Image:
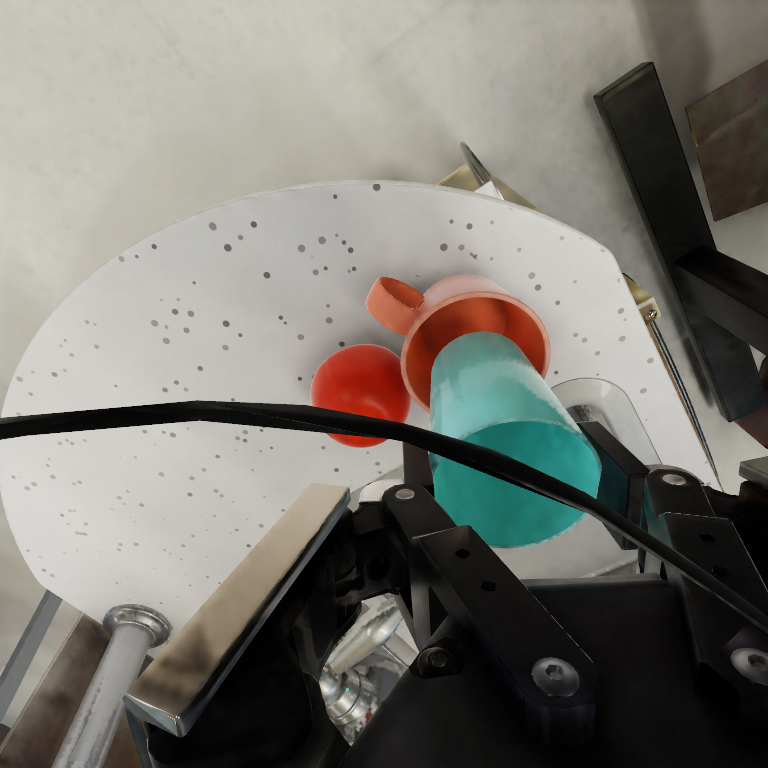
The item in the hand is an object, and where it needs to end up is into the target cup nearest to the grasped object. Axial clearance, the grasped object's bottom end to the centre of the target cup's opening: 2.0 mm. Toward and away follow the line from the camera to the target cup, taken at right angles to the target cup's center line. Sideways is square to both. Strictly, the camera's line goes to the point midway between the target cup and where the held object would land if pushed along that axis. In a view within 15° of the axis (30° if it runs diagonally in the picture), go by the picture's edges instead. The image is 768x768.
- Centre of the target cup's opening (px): [475, 363]
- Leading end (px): [478, 373]
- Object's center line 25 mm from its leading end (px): [489, 409]
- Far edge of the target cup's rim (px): [492, 417]
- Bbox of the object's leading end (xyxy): [431, 330, 526, 412]
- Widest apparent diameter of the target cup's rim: 140 px
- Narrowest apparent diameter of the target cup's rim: 120 px
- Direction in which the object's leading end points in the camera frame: [0.01, -0.52, 0.86]
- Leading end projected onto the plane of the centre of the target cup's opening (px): [477, 370]
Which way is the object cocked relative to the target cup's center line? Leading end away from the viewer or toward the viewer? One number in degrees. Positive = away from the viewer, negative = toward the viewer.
-1
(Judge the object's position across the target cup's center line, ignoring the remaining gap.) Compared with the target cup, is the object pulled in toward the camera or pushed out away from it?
Pushed out
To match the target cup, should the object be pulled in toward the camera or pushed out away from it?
Pulled in
